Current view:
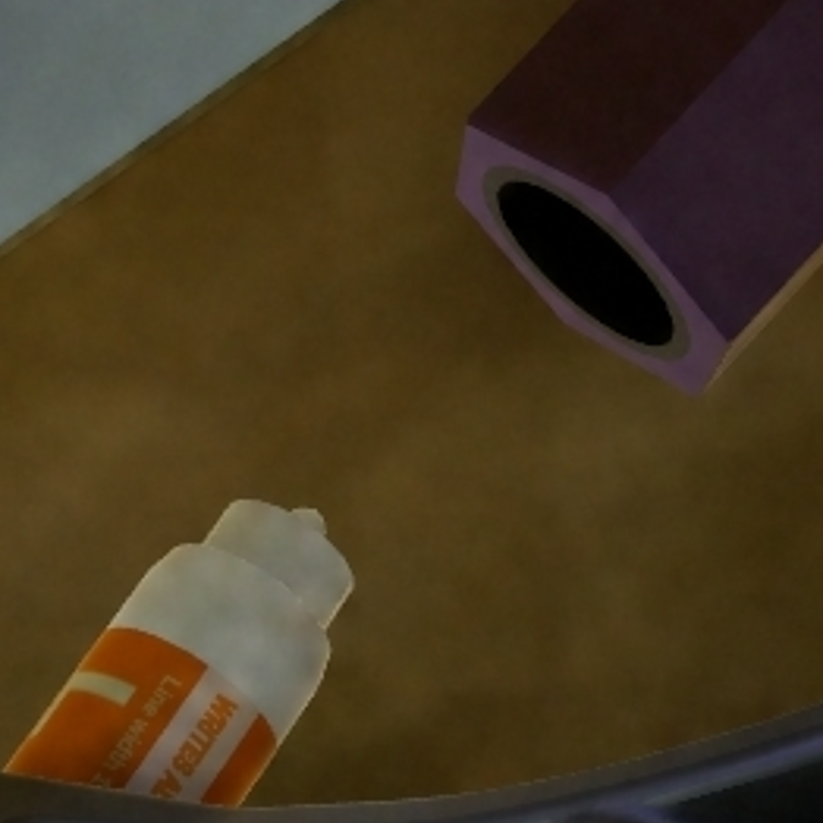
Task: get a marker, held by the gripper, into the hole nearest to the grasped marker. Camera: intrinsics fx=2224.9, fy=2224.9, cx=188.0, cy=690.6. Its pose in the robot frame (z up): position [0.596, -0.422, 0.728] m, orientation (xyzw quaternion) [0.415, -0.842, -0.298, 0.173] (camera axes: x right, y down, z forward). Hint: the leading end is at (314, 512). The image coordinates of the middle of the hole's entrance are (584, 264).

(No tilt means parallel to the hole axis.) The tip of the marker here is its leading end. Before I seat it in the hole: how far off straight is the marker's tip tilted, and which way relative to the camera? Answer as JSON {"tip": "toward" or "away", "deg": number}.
{"tip": "away", "deg": 16}
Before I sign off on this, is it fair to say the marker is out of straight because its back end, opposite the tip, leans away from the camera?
No
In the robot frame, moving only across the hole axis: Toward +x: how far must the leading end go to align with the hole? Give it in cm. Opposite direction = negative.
-0.8
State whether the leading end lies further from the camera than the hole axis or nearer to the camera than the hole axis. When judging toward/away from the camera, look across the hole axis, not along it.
nearer
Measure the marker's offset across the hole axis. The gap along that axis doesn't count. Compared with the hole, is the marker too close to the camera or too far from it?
Too close
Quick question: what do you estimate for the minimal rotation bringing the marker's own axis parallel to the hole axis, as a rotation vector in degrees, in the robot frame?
[-17, -1, 2]
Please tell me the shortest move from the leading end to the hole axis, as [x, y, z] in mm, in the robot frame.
[-8.0, 3.9, -6.8]
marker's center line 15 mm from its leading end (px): (219, 648)
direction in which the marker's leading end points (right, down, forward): [0.54, -0.77, 0.33]
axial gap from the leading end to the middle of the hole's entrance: 3.5 cm
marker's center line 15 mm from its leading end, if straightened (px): (194, 642)
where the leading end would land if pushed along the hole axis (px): (590, 214)
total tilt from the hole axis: 18 degrees
